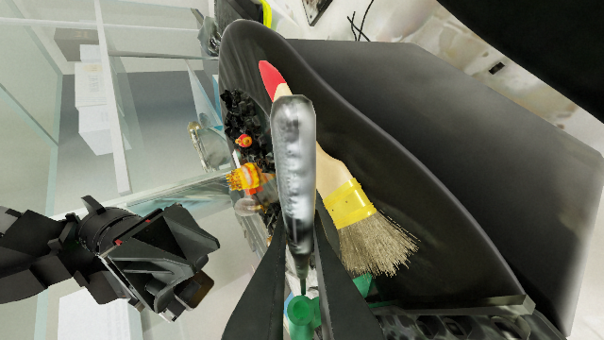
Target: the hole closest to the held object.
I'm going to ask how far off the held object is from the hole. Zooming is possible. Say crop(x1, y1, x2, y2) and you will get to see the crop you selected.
crop(250, 240, 350, 340)
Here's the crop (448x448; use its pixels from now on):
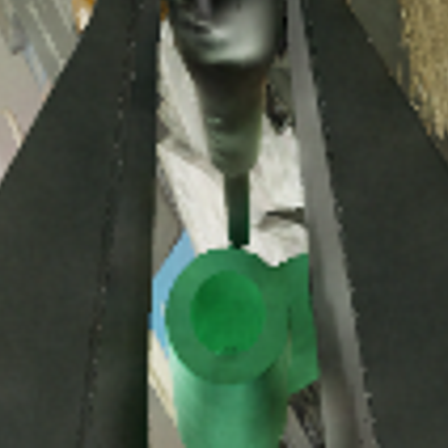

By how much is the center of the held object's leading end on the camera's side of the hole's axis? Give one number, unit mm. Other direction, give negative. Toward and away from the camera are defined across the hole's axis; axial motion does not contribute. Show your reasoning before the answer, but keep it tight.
Leading end at [239, 237], hole at [227, 311]
Gap along the axis ≈ 3.8 mm
Pushed straight in, it lands at [239, 248]
Its miss has a component of 62.4 px away from the camera
Scale that way ≈ 5.95 px/mm
Offset = 62.4 / 5.95 = 10.5 mm
Answer: -10.5

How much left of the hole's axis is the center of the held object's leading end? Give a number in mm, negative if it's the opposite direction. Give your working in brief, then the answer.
Leading end at [239, 237], hole at [227, 311]
Gap along the axis ≈ 3.8 mm
Pushed straight in, it lands at [239, 248]
Its miss has a component of 14.0 px right
Scale that way ≈ 5.49 px/mm
Offset = 14.0 / 5.49 = 2.6 mm
Answer: -2.6

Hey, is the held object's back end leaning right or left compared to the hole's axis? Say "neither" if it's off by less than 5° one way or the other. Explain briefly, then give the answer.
Leading end at [239, 237]
50 mm back along its center line: [227, 36]
If it were straight, that would be at [234, 60]
The difference has a component of 6.4 px left
At about 6.28 px/mm, that's 6.4 / 6.28 = 1.0 mm
Its back end leans asin(1.0 / 50) = 1° that way, so its leading end points right
Answer: neither

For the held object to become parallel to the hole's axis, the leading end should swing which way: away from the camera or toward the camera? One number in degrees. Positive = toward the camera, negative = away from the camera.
-6

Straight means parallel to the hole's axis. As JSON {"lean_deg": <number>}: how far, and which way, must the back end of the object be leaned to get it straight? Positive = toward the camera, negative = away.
{"lean_deg": 6}
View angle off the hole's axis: 25°
